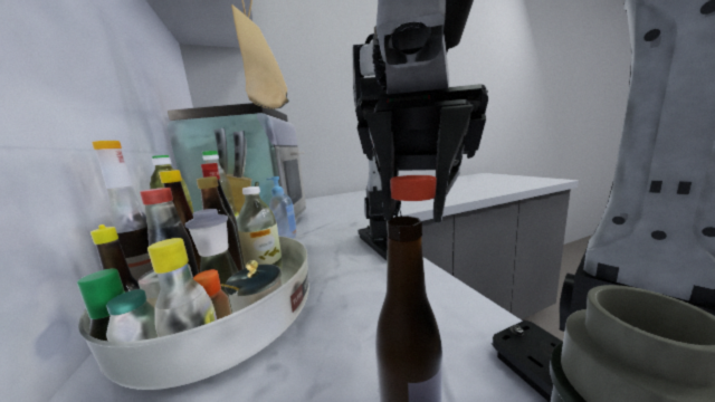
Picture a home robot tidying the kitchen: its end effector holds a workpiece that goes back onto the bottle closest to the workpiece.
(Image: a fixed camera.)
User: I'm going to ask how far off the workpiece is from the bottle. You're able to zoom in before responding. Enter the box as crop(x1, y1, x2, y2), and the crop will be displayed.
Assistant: crop(360, 140, 480, 260)
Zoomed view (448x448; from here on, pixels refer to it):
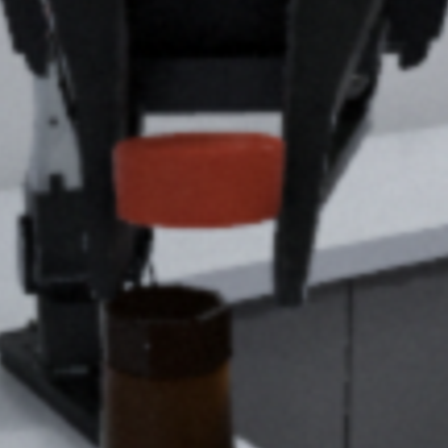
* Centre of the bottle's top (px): (163, 302)
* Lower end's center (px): (197, 214)
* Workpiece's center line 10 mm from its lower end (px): (196, 161)
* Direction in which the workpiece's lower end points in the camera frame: [0.06, 0.98, 0.19]
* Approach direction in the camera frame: [0.08, 0.97, 0.22]
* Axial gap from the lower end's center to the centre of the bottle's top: 17.2 mm
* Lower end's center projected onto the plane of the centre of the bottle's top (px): (199, 302)
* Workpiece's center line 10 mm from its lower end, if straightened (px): (195, 161)
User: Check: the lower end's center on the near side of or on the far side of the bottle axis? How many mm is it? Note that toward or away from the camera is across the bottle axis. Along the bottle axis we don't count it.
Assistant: Can't tell exactly from this view: somewhere between 9.0 mm to the near side and 2.0 mm to the far side. A closer look or another angle would help.
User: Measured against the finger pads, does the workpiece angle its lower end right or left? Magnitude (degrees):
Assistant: 1.4° right
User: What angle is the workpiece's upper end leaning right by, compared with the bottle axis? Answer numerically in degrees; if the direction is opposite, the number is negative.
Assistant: 0.9
